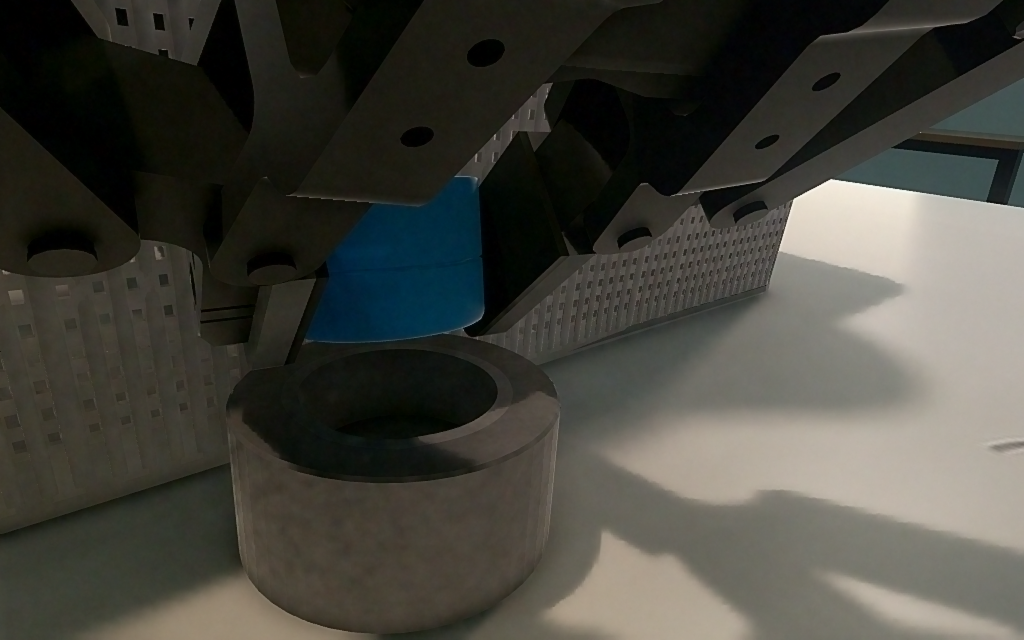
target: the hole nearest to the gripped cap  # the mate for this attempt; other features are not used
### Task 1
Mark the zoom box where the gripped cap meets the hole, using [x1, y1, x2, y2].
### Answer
[190, 110, 560, 480]
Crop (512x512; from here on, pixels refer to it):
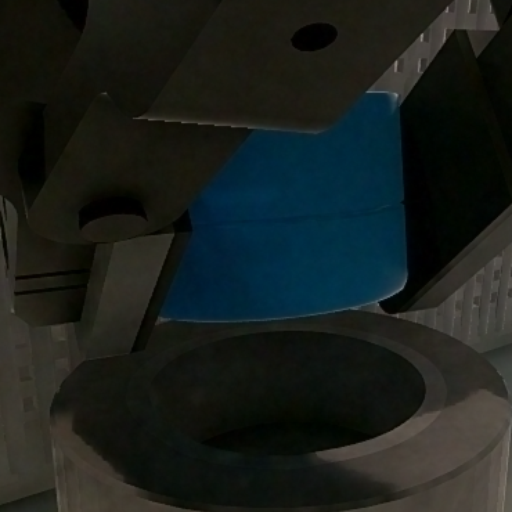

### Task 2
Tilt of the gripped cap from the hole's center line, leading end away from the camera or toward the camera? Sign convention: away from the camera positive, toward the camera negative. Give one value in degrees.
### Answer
-11

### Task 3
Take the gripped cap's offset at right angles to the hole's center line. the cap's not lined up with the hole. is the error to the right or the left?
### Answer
to the left

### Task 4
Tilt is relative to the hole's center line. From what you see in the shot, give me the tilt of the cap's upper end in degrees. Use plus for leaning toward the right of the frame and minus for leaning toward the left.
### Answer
-5°

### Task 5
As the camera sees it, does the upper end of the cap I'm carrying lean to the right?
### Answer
No

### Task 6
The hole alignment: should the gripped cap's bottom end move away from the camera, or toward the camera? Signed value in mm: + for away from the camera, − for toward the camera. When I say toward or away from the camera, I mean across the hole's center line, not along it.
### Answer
-3
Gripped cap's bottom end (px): (280, 298)
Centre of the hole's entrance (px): (290, 384)
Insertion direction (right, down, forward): [-0.06, 0.94, 0.34]
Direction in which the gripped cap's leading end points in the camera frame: [0.06, 0.98, 0.17]
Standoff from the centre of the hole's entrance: 10 mm
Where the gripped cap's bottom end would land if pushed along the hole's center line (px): (280, 373)
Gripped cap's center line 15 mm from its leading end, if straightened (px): (279, 181)
